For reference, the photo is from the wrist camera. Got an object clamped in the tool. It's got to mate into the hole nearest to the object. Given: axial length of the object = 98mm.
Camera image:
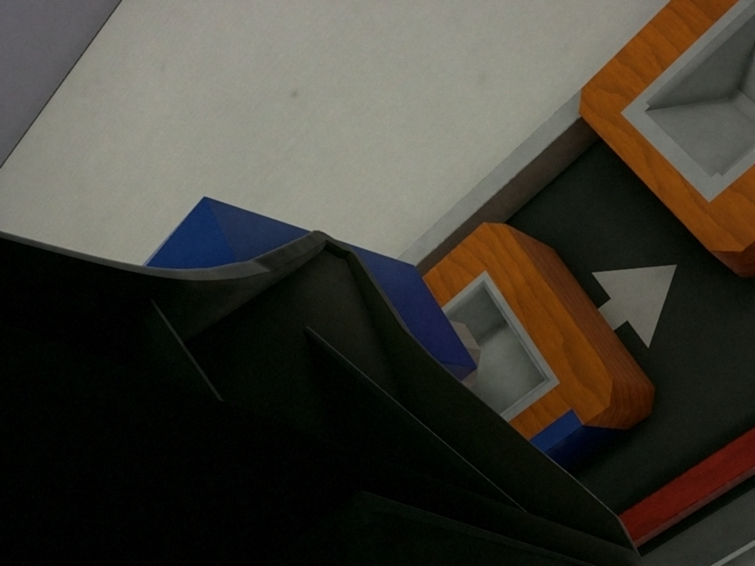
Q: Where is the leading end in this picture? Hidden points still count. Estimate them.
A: (444, 360)
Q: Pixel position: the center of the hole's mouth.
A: (468, 366)
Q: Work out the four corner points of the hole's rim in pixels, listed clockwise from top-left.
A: (400, 353), (483, 282), (547, 380), (453, 452)
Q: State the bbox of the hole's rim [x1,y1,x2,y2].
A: [400, 282, 547, 452]
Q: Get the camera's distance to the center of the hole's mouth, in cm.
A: 21.6 cm
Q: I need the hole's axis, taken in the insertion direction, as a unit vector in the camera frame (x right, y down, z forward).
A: [0.59, 0.18, 0.78]
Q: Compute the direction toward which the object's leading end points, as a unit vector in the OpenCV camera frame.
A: [0.58, 0.16, 0.80]
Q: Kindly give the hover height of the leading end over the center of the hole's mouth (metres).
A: 0.016 m
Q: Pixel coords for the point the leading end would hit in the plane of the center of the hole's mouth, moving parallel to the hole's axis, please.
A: (476, 367)
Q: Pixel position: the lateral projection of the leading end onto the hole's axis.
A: (436, 359)
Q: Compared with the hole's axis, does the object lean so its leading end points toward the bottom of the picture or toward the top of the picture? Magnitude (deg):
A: Up, 1.2°
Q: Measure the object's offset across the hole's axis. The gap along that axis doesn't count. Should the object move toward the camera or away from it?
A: away
